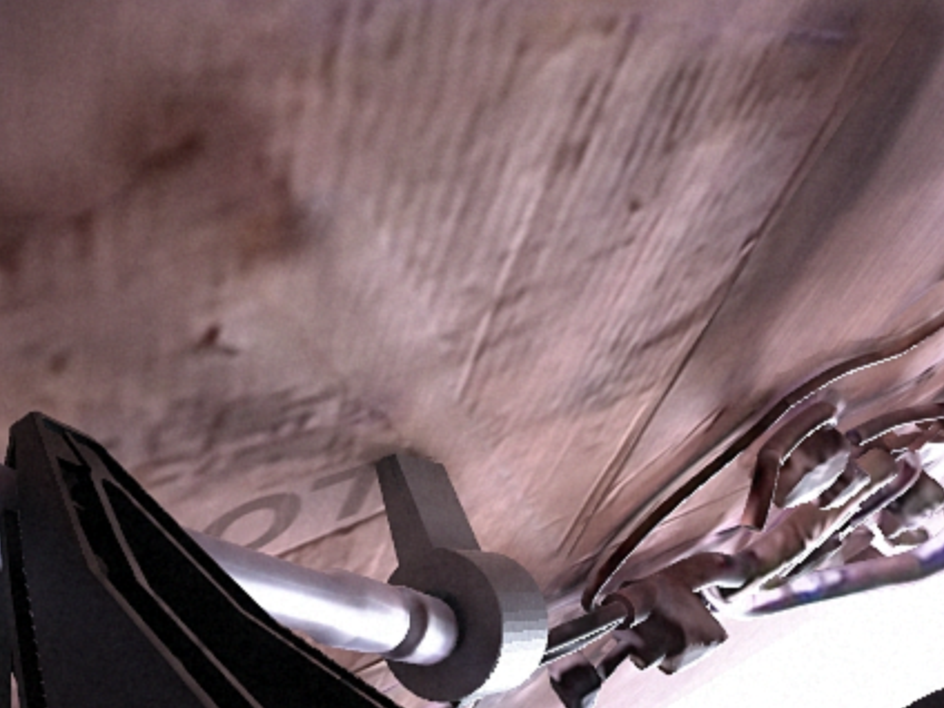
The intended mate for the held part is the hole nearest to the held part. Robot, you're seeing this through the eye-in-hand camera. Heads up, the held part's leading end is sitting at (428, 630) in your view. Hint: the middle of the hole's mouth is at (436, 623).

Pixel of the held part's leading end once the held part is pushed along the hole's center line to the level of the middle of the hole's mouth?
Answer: (434, 630)
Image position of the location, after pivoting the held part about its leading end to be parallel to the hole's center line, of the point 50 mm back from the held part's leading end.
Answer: (319, 638)
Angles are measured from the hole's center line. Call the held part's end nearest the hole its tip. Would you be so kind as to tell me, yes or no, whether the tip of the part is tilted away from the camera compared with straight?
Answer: Yes
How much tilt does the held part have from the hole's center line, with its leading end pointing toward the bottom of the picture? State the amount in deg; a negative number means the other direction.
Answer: 6
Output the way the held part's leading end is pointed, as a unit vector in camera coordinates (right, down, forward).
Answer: [0.34, 0.39, 0.86]
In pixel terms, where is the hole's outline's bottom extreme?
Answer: (439, 659)
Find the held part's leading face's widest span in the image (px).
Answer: 67 px
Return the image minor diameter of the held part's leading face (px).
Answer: 60 px
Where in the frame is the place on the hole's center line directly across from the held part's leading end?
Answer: (431, 624)
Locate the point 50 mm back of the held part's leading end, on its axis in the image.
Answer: (362, 612)
